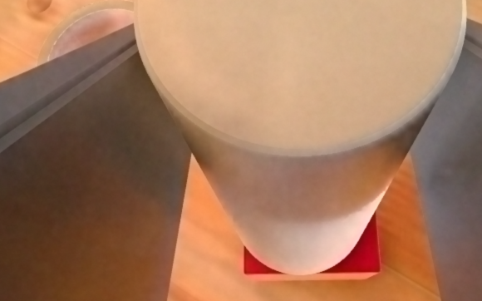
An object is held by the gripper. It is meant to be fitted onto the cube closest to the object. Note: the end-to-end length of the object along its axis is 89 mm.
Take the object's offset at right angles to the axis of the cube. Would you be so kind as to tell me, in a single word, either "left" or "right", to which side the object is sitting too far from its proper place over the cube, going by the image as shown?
left

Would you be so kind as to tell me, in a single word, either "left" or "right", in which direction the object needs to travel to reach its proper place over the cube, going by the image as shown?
right

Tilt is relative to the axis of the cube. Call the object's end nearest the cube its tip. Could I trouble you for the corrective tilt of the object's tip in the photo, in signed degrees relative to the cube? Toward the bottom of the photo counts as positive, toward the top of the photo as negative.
-2°

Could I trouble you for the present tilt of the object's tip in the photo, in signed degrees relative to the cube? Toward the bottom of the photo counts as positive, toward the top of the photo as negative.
+2°
